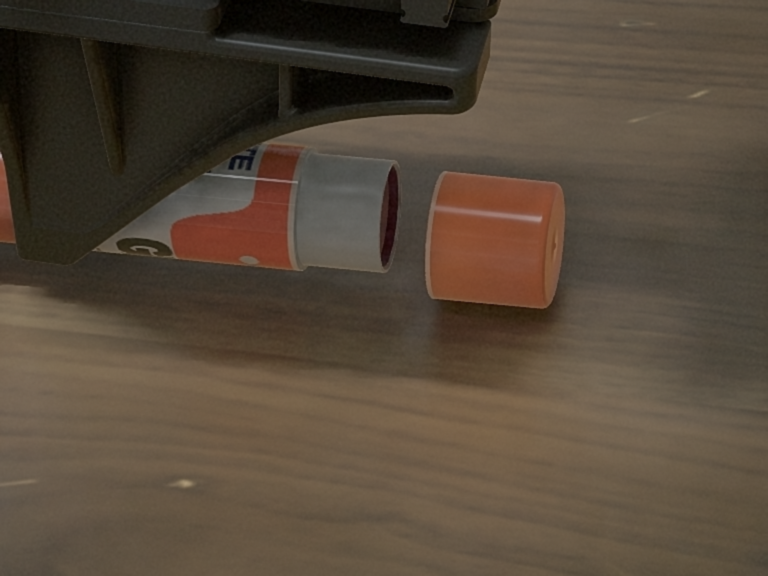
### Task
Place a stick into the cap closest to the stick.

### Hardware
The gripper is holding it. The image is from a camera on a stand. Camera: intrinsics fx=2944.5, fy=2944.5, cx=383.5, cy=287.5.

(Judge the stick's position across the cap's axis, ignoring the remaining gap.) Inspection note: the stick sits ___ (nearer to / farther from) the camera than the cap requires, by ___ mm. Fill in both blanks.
Nearer to, 3.8 mm
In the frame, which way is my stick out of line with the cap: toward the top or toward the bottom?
top
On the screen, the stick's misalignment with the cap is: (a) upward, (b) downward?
(a) upward
